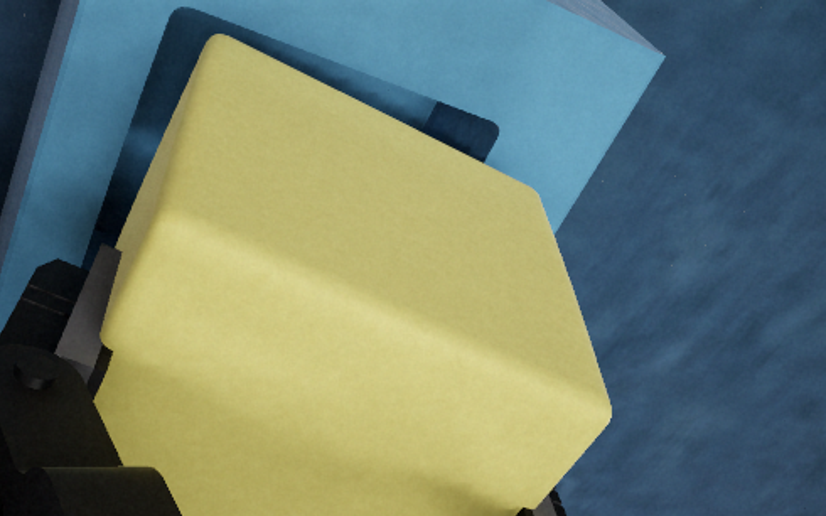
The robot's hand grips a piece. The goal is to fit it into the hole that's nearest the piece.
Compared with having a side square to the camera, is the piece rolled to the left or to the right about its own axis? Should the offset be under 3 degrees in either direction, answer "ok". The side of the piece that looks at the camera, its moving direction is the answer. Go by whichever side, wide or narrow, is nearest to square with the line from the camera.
right
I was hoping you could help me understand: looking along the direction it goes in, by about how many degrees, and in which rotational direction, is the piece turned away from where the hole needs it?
3° clockwise
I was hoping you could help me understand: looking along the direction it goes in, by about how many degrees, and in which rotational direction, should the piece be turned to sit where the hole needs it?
3° counterclockwise
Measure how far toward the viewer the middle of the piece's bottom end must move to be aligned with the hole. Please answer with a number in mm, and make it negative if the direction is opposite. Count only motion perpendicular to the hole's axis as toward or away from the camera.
3.4
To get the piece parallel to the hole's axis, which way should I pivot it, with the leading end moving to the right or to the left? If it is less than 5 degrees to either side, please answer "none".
left
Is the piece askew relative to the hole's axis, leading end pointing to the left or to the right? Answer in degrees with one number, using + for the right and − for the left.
11
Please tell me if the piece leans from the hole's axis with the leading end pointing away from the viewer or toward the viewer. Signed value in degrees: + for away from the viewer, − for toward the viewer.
5
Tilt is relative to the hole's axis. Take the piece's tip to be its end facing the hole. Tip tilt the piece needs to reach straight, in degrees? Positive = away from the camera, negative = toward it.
-5°
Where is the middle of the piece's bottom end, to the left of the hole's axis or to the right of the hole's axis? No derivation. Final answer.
right
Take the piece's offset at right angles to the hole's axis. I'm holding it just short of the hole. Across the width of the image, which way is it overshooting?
To the right.
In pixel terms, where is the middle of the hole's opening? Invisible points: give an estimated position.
[284, 217]
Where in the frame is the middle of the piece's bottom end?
[307, 252]
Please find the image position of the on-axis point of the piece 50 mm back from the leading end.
[294, 409]
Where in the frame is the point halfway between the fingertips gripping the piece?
[298, 378]
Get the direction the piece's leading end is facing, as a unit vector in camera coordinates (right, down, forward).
[-0.05, -0.59, 0.81]
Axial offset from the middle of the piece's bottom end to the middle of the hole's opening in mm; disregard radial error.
9.9 mm
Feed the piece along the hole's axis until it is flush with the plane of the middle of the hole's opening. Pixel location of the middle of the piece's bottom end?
[299, 227]
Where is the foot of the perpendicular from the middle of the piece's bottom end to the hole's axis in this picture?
[291, 242]
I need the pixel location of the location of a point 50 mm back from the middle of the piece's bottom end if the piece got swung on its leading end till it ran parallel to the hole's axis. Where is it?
[356, 414]
